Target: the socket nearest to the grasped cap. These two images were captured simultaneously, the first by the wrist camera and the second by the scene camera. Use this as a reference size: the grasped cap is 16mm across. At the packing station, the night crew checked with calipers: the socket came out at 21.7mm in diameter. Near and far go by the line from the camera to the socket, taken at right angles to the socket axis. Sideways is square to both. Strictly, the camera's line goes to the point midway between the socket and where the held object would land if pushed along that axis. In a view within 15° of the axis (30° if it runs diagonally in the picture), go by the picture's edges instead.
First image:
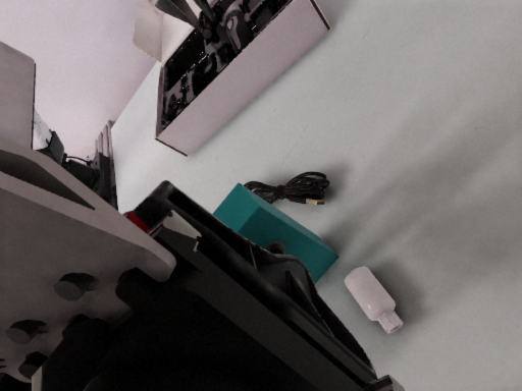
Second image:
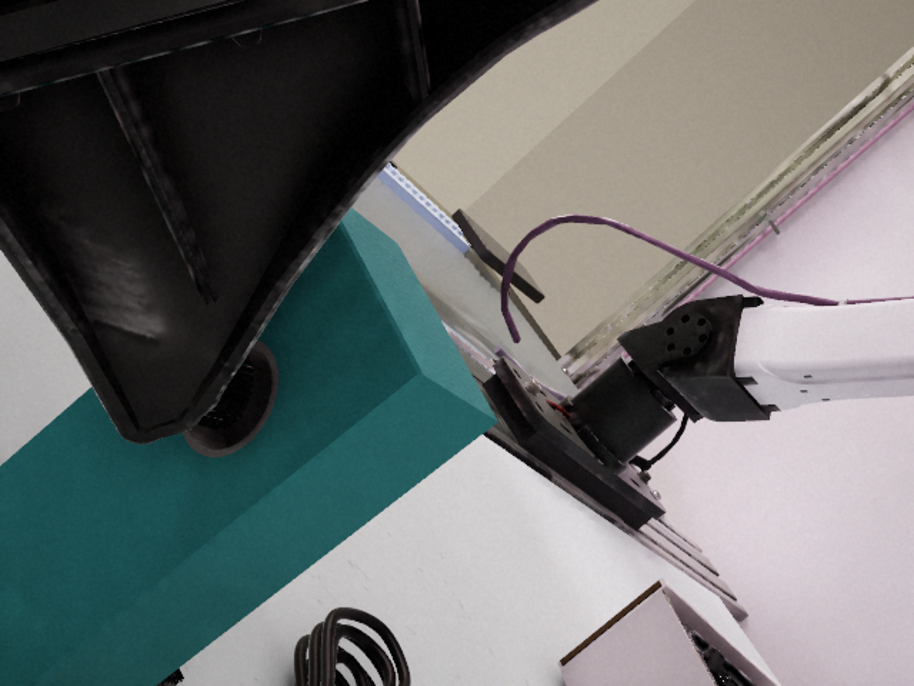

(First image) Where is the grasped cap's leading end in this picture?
[270, 257]

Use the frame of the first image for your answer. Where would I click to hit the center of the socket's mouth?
[269, 256]

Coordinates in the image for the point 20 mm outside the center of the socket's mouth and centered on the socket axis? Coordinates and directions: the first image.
[286, 278]

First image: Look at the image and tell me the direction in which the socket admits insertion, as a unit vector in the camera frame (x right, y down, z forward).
[-0.48, -0.50, 0.72]

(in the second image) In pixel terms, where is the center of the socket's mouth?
[227, 395]

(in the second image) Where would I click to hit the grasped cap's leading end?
[229, 389]

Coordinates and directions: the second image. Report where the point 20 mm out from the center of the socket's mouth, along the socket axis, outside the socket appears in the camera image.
[153, 360]

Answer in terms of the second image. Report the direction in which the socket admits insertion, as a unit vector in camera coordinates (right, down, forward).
[0.51, 0.35, 0.79]

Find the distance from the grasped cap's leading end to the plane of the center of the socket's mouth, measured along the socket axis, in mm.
2

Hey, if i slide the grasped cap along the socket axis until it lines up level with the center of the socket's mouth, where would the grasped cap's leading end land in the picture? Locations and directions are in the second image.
[235, 392]

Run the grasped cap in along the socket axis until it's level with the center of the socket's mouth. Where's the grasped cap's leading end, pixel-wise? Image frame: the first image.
[268, 255]

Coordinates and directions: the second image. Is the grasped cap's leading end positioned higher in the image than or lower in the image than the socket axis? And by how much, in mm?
1 mm higher

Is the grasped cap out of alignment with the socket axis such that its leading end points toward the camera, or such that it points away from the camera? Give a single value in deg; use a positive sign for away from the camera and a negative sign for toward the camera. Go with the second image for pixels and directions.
-7

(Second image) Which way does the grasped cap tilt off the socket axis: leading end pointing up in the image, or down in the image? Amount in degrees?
9° up

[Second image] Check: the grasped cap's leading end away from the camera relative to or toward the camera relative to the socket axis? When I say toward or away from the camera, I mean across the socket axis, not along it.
Toward

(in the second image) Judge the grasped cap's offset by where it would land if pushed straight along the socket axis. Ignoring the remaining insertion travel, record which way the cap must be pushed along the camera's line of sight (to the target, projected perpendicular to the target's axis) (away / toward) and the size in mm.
Away, 2 mm

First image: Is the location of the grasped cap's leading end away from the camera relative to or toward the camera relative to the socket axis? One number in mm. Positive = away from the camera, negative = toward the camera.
-2

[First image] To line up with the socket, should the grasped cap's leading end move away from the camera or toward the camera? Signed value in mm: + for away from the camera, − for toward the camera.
2
